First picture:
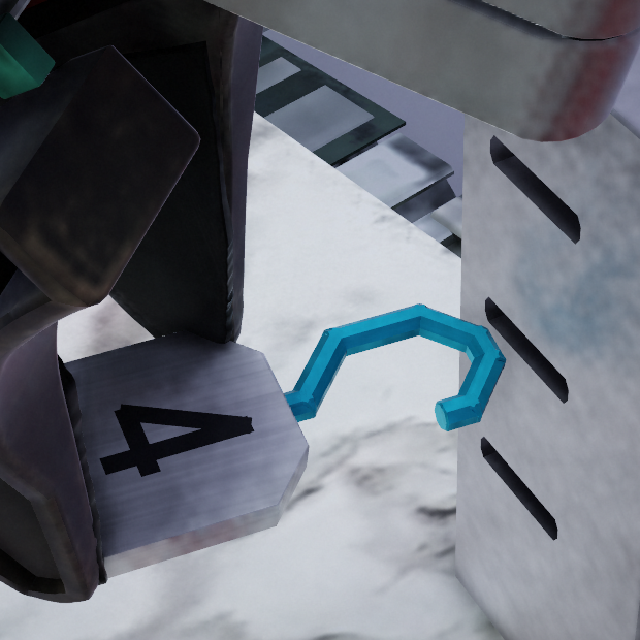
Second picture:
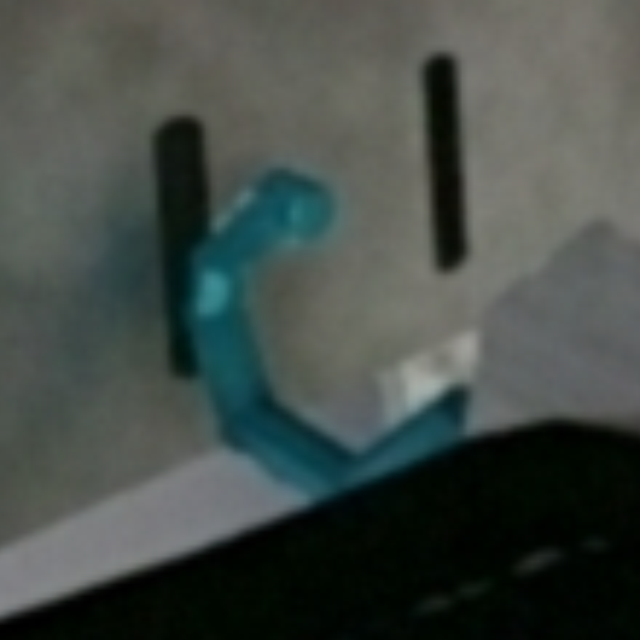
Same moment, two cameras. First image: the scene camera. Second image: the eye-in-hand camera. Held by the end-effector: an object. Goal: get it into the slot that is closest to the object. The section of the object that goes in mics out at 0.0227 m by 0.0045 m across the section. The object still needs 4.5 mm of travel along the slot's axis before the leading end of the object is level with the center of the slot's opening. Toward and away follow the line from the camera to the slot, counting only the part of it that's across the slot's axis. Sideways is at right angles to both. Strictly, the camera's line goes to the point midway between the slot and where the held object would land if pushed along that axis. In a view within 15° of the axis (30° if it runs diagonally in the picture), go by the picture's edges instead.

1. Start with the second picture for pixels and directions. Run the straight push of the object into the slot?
Not yet. Tilt the object's back end 6° up in the image, pivoting on its leading end. Roll it 11° counterclockwise, as seen from its back end. Shift the object 1.9 mm up in the image and 0.6 mm away from the camera. Then guide it straight in.
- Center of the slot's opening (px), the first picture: (525, 349)
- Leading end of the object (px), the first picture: (496, 347)
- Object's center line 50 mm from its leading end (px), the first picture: (192, 436)
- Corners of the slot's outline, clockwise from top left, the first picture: (485, 293), (569, 382), (567, 407), (484, 317)
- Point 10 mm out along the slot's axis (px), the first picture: (470, 372)
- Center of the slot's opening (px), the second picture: (187, 247)
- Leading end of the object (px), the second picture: (204, 277)
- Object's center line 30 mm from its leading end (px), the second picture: (438, 408)
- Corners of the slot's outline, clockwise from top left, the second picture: (150, 123), (202, 110), (222, 366), (171, 387)
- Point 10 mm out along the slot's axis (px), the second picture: (255, 270)
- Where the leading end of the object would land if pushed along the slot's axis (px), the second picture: (174, 266)
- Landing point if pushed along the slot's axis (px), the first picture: (521, 337)
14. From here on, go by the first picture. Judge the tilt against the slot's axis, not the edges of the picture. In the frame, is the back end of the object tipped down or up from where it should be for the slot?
up
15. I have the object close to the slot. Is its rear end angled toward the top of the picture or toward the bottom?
Top
